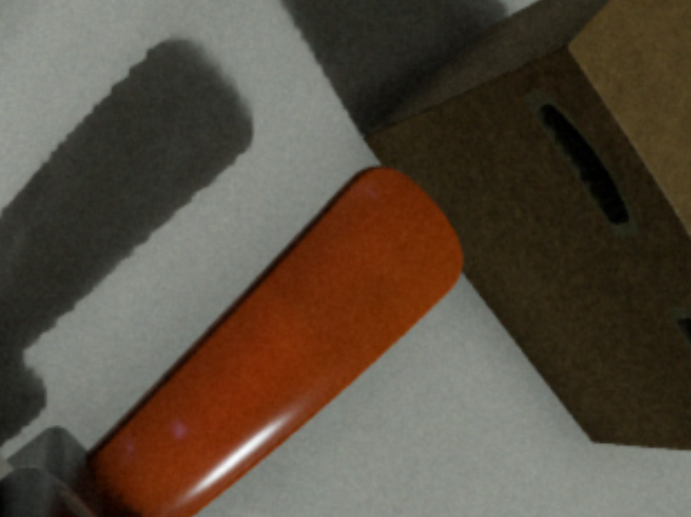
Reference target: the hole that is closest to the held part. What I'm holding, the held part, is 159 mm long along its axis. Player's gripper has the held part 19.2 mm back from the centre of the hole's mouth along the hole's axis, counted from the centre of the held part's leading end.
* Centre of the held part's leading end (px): (433, 204)
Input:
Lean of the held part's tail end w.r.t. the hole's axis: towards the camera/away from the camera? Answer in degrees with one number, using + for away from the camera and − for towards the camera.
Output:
8
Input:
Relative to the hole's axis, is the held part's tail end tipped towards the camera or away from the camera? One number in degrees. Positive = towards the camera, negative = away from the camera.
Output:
-8
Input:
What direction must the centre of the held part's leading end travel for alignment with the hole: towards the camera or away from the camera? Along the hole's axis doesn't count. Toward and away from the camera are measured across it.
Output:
Towards
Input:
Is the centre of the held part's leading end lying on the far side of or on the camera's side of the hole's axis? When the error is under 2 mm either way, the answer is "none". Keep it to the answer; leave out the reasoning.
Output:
Far side
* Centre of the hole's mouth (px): (587, 165)
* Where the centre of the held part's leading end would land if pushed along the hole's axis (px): (504, 131)
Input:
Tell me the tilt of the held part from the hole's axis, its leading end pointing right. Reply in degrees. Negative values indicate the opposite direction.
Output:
0
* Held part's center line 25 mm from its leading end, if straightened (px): (318, 315)
